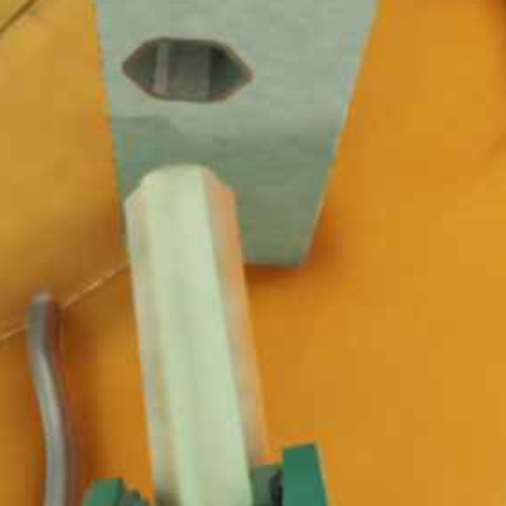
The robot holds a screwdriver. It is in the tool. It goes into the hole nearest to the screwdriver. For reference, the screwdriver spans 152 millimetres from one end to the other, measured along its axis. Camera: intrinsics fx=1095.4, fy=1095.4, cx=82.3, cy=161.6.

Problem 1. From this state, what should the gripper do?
Tilt the screwdriver's tail end 10 deg to the left and 12 deg further from the camera, pivoting on its leading end. Move the screwdriver 1.7 mm further from the camera. Then slide it straight in.
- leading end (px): (176,182)
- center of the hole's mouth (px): (186,71)
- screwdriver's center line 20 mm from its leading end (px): (192,301)
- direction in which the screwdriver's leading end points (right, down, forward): [-0.06, -0.79, 0.61]
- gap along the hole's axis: 20.0 mm
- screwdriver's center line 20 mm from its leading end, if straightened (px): (165,313)
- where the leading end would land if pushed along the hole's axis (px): (187,66)
